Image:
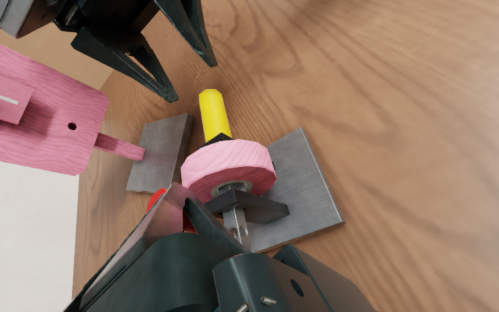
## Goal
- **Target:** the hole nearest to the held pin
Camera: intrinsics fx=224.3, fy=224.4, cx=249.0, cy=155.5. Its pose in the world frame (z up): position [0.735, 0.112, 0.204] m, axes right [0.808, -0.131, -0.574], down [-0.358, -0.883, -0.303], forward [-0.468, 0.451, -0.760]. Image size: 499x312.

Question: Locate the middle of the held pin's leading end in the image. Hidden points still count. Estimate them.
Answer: (230, 233)
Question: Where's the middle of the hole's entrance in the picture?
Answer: (232, 233)
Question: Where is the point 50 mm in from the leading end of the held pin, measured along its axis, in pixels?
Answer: (167, 206)
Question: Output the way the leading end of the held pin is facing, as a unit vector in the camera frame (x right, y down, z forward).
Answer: [0.60, 0.50, 0.63]
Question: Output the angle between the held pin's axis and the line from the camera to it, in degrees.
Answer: 45°
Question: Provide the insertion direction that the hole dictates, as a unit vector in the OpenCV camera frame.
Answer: [0.57, 0.30, 0.76]
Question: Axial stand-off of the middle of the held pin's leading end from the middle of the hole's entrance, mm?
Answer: 2.7 mm
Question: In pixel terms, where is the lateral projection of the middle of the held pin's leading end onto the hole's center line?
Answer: (229, 233)
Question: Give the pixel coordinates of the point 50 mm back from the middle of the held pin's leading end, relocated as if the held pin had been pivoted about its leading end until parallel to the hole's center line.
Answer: (164, 229)
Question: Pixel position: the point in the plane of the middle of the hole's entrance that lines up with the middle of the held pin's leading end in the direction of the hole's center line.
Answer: (233, 233)
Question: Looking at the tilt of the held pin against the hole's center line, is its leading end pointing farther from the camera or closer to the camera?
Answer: closer
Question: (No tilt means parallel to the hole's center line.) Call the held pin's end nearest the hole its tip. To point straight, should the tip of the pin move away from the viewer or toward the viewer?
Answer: away
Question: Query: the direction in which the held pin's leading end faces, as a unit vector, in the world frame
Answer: [0.02, -0.23, -0.97]
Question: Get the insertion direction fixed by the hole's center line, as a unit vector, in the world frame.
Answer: [0.00, 0.00, -1.00]
